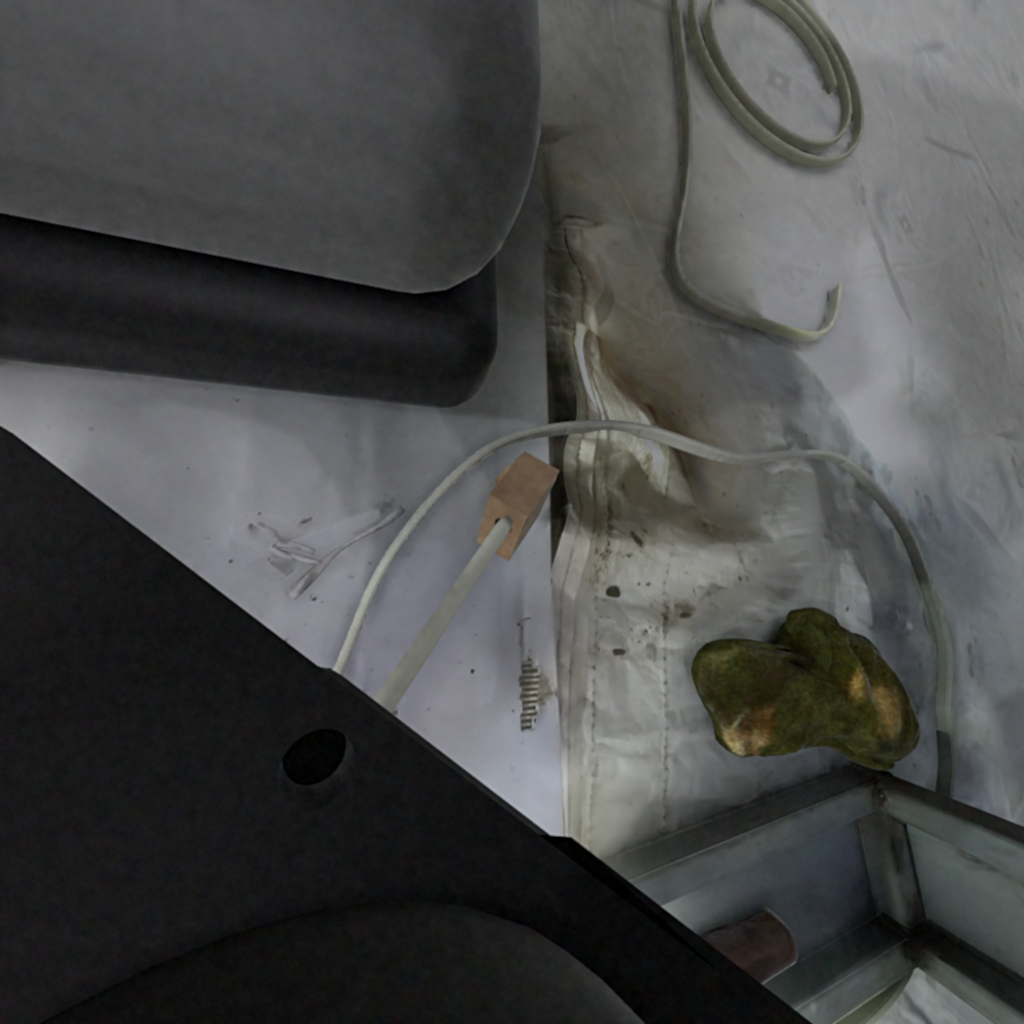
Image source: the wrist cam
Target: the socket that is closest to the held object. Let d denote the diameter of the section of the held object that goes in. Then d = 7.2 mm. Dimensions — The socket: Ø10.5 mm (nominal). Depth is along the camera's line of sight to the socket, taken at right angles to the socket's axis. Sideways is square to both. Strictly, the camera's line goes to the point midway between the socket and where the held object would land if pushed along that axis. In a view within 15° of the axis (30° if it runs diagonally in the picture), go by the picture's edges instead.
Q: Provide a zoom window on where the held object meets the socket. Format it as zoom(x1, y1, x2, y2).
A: zoom(470, 480, 570, 580)
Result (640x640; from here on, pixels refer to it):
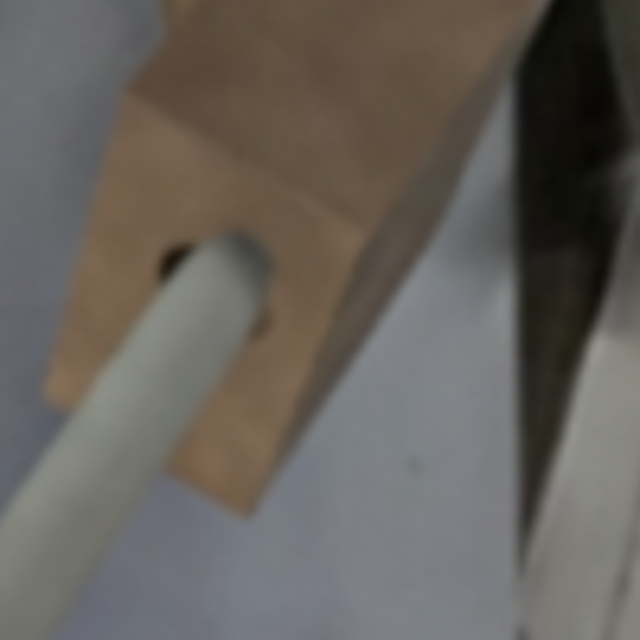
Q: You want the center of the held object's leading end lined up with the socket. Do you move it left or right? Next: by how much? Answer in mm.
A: 0.0 mm
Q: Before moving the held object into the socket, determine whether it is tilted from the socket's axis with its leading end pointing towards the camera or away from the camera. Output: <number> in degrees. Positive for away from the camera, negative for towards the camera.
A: 10
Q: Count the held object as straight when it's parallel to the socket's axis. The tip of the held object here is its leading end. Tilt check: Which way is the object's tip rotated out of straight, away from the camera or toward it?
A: The tip is rotated 10° away from the camera.
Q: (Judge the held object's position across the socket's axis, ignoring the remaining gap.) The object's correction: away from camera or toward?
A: Away from the camera.
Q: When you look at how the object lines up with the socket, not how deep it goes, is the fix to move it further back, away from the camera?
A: Yes
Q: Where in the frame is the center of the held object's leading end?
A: [248, 248]
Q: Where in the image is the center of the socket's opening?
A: [214, 294]
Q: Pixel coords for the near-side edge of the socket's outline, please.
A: [236, 263]
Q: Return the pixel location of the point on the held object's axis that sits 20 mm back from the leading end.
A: [136, 413]
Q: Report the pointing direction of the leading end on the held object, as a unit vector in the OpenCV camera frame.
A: [0.39, -0.57, 0.73]
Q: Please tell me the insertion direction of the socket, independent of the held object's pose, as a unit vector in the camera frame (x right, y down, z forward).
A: [0.48, -0.65, 0.59]
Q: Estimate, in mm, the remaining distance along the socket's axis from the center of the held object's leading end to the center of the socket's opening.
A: 0.7 mm
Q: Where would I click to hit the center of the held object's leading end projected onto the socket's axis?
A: [210, 300]
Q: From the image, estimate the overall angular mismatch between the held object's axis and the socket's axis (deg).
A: 10
